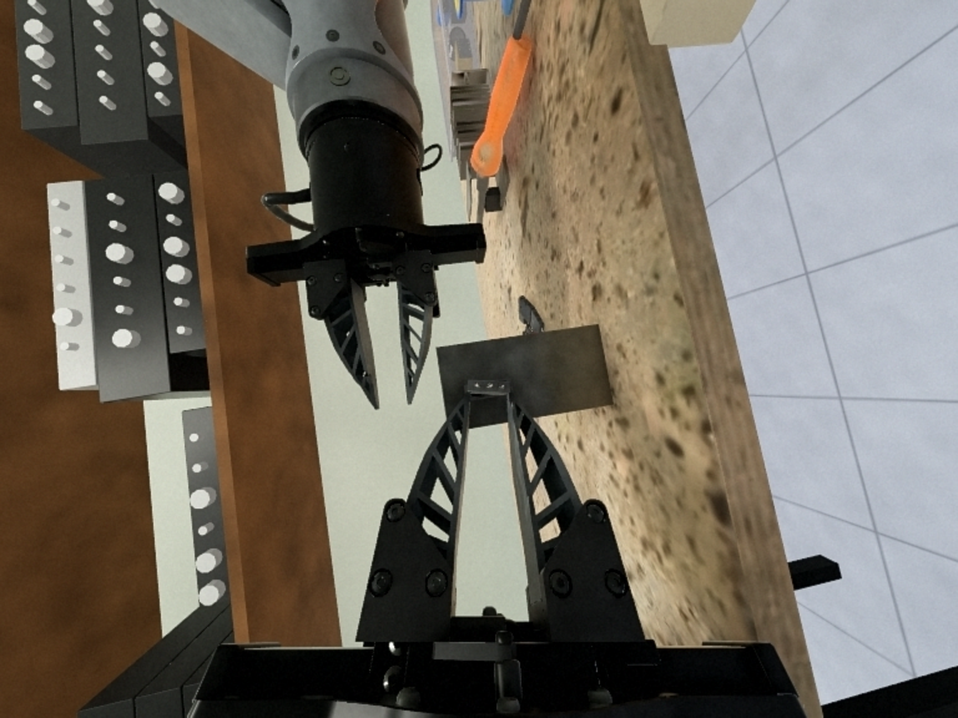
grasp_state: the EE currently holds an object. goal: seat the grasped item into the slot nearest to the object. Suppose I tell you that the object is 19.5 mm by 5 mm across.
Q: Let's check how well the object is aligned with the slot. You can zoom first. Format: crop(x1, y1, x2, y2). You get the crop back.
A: crop(420, 320, 550, 450)
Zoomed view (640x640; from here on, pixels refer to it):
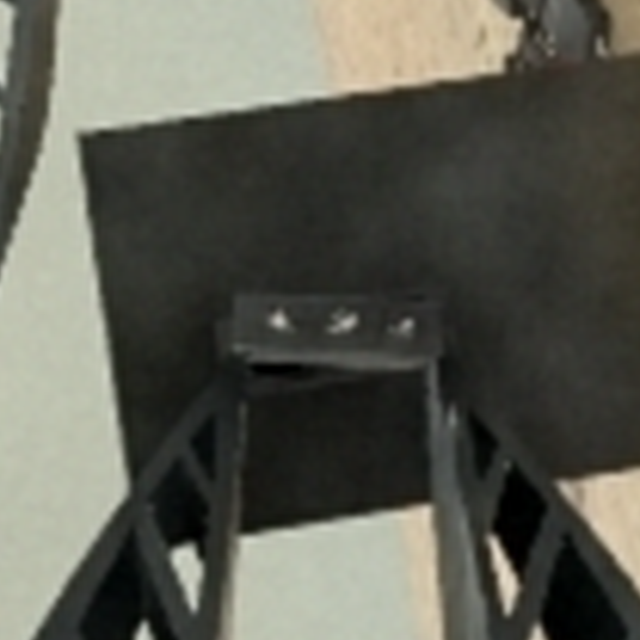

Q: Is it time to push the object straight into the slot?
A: Not yet. Tilt the object's tail end 3.6° right and 5.0° down in the image, pivoting on its leading end. Twist it 12.1° counterclockwise, as seen from its tail end. Move the object 2 mm right. Then push it straight in.
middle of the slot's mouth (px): x=337, y=341
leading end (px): x=329, y=342
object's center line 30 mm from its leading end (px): x=341, y=320
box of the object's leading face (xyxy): [239, 315, 418, 370]
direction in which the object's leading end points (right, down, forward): [-0.01, 0.17, 0.99]
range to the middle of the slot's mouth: 16.6 cm
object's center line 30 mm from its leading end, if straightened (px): x=362, y=349
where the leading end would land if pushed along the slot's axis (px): x=321, y=340
